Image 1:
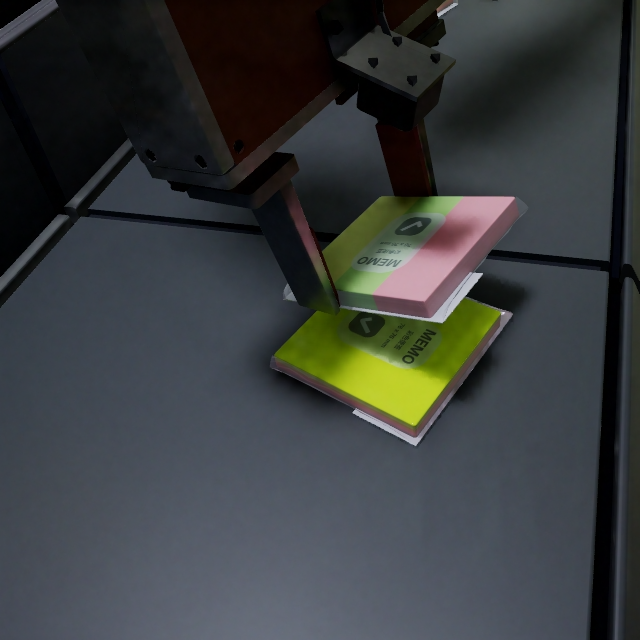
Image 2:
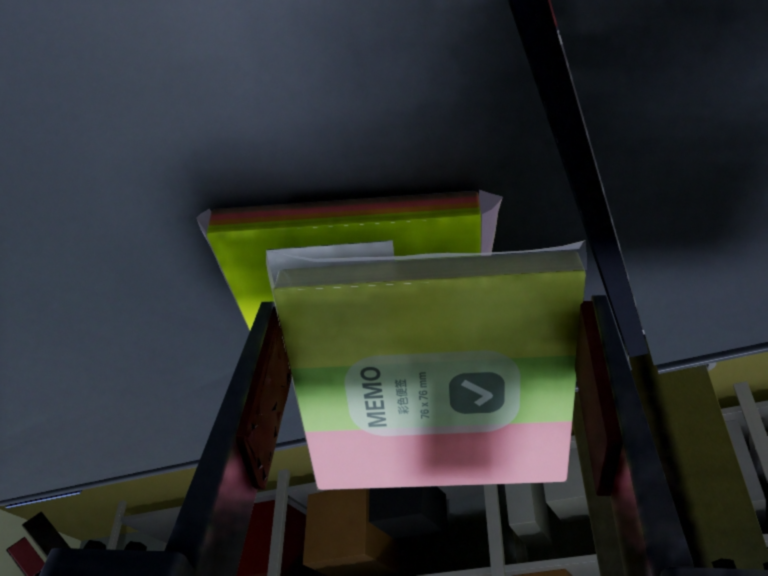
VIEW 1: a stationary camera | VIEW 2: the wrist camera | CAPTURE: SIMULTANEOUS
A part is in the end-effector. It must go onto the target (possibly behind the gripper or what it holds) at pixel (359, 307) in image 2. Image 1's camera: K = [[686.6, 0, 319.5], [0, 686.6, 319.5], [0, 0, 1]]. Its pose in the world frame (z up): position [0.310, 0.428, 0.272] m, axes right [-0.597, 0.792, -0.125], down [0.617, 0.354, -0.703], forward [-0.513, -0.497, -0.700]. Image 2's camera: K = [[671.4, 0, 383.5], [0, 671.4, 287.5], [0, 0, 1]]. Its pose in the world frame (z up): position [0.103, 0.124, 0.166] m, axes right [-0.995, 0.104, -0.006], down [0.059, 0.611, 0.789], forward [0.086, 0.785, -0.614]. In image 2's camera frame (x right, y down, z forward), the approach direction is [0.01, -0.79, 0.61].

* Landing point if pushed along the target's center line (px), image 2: [427, 297]
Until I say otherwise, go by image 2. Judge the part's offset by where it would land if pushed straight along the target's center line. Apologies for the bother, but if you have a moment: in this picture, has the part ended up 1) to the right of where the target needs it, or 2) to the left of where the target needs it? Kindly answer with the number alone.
1
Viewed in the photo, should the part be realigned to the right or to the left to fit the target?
Left
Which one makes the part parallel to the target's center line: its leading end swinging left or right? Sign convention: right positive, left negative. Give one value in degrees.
-1.4
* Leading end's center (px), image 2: [430, 371]
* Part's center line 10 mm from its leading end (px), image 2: [431, 395]
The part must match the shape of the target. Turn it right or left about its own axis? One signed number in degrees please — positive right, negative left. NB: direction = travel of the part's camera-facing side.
-0.3
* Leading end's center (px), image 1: [405, 259]
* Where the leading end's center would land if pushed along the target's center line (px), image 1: [407, 302]
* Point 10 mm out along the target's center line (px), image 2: [359, 333]
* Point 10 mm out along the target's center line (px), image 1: [387, 317]
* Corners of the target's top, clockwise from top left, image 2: [201, 233], [486, 214], [483, 365], [268, 375]
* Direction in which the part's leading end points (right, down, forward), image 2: [0.03, -0.57, 0.82]
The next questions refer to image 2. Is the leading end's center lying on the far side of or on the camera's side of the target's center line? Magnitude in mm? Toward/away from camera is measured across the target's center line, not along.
Camera's side, 5.3 mm
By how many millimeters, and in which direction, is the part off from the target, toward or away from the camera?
5.3 mm toward the camera
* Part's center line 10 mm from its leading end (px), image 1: [398, 241]
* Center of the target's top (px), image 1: [388, 332]
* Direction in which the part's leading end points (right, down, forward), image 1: [0.36, 0.78, 0.51]
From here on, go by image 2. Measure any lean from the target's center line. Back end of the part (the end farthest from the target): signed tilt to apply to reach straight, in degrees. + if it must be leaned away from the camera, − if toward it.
17.6°
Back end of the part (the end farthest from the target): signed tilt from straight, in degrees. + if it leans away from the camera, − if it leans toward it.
-17.6°
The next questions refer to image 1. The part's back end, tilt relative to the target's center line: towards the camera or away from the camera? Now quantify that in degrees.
Away, 10.5°
